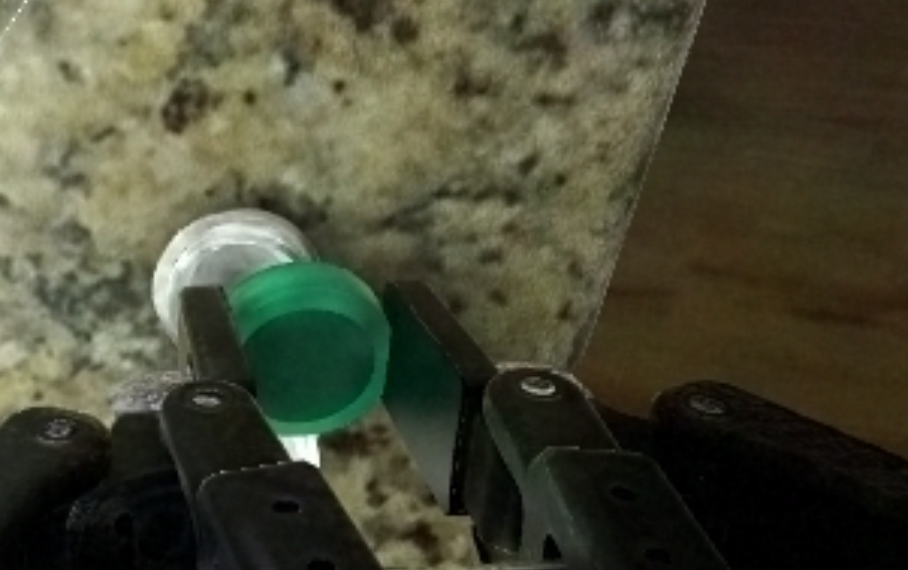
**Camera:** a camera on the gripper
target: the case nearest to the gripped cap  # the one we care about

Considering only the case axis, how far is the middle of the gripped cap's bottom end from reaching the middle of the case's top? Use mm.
7.5 mm

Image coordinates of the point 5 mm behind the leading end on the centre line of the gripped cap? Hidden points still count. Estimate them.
(300, 353)

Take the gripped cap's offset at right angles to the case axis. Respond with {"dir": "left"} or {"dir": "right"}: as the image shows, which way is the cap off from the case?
{"dir": "right"}

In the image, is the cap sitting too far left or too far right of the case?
Right

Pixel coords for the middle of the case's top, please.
(242, 305)

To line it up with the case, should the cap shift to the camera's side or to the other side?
the camera's side

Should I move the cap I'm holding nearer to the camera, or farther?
I should move it nearer.

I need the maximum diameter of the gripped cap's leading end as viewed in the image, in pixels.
179

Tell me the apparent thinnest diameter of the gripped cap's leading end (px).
143

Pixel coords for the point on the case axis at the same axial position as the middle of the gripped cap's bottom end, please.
(244, 324)

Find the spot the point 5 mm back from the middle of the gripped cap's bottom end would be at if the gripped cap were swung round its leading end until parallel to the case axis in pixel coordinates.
(297, 349)

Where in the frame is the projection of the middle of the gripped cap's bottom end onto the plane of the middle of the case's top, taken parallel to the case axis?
(290, 316)

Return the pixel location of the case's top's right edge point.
(317, 292)

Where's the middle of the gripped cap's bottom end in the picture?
(294, 336)

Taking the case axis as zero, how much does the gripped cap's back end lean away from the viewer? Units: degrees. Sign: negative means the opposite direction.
8

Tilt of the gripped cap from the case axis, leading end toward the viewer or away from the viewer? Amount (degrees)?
8° toward
